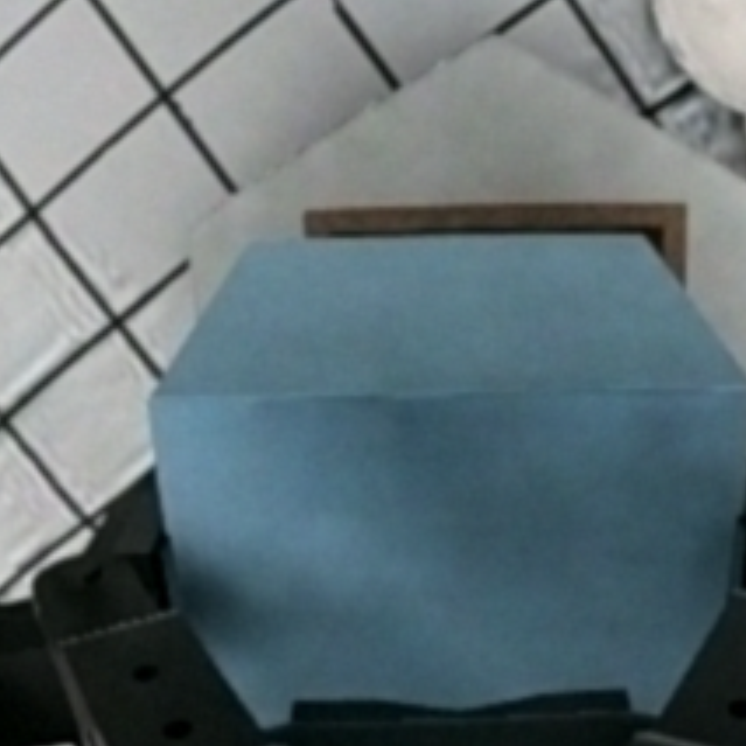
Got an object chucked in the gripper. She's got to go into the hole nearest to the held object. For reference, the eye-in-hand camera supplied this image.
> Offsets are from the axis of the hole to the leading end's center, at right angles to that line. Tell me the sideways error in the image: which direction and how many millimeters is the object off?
Left, 10.7 mm
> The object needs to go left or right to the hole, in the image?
Right
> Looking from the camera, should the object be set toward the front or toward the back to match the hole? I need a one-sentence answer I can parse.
It should be set toward the back.
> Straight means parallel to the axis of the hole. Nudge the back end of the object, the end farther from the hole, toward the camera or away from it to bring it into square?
Toward the camera
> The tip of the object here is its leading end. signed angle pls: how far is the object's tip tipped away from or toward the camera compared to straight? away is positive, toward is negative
-4°
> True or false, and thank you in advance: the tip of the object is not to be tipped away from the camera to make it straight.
False
